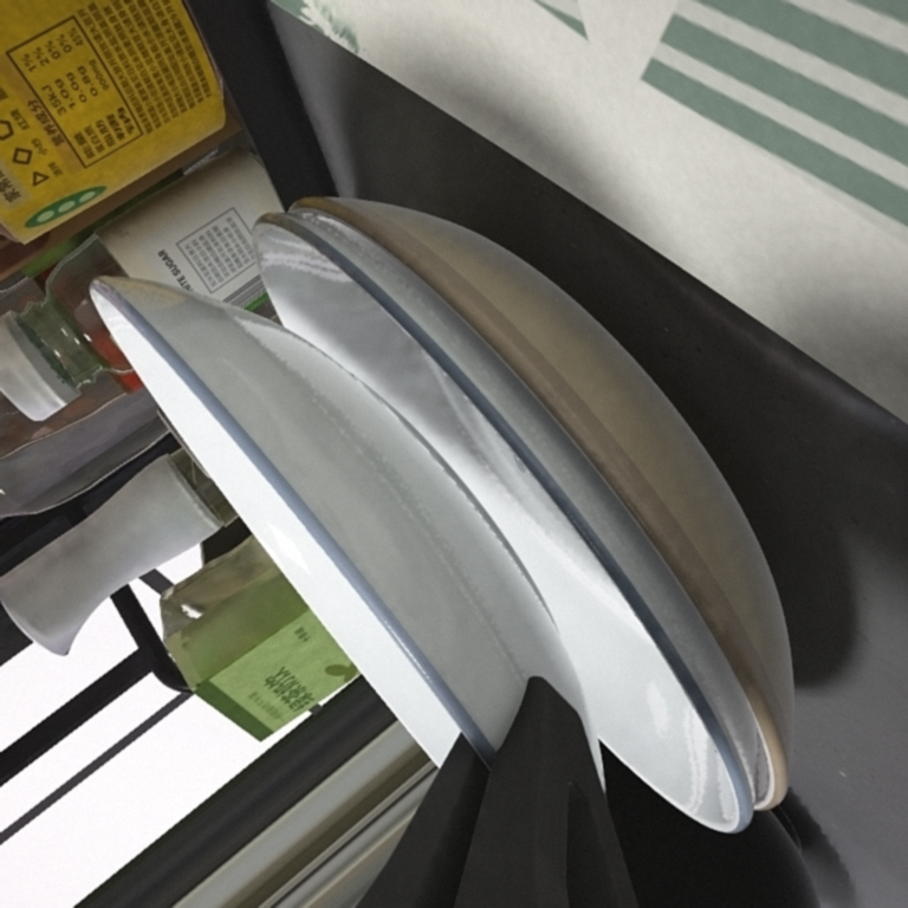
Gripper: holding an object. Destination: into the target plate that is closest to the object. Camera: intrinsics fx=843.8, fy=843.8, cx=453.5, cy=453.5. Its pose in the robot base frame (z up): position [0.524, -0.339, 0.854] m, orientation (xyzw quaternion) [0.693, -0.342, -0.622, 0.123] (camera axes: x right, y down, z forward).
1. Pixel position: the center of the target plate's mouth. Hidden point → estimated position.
(467, 531)
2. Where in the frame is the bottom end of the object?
(432, 521)
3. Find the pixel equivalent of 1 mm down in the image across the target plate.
3.6
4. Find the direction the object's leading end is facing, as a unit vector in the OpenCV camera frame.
[0.76, -0.59, 0.28]
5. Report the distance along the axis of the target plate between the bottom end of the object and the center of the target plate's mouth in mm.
10.1 mm
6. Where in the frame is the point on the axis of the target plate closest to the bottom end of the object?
(438, 554)
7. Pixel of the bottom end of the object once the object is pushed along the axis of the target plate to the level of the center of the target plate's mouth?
(465, 495)
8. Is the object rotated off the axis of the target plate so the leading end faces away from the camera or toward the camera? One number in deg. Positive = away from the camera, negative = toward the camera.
5
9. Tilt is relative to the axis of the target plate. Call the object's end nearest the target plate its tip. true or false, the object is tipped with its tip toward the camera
false
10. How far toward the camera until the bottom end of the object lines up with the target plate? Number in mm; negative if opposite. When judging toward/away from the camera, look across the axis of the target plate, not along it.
-33.3
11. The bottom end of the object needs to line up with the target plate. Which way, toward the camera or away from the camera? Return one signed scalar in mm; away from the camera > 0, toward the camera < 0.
33.3
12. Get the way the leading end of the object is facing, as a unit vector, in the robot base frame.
[-0.08, 0.03, -1.00]
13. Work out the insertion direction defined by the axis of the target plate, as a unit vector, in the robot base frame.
[0.00, 0.00, -1.00]
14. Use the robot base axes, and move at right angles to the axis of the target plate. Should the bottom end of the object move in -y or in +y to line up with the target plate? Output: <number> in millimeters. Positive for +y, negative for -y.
-0.9
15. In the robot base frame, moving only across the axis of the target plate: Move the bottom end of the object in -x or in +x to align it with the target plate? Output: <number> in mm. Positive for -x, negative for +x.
34.2
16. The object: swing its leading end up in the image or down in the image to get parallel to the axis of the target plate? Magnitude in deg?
1 degree down
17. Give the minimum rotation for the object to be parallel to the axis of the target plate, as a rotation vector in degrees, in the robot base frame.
[-2, -4, 0]
